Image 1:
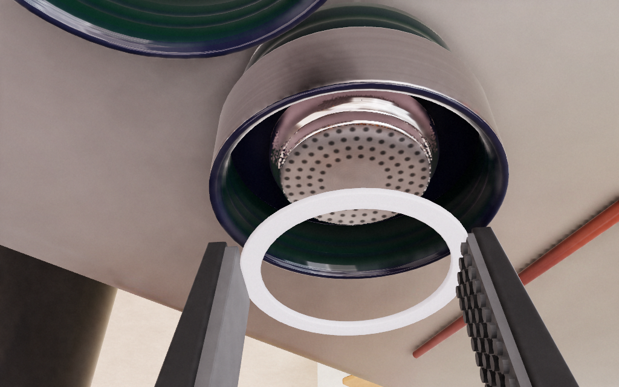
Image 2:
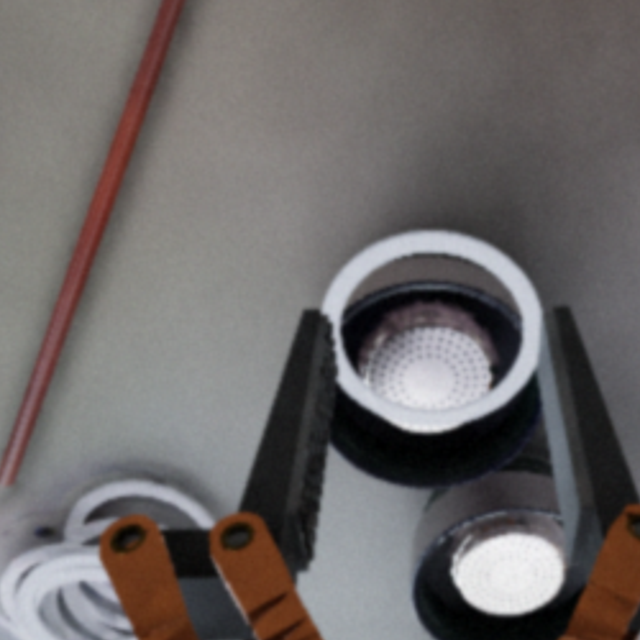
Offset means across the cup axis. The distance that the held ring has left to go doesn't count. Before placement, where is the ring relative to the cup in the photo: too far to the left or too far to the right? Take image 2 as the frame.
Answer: It's too far to the right.
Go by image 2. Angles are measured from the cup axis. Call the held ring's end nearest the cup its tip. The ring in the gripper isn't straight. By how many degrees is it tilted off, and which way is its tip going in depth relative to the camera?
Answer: 4.6°, tip toward the camera
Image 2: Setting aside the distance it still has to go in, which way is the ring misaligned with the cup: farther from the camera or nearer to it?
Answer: Nearer
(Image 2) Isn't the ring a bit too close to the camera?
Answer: Yes
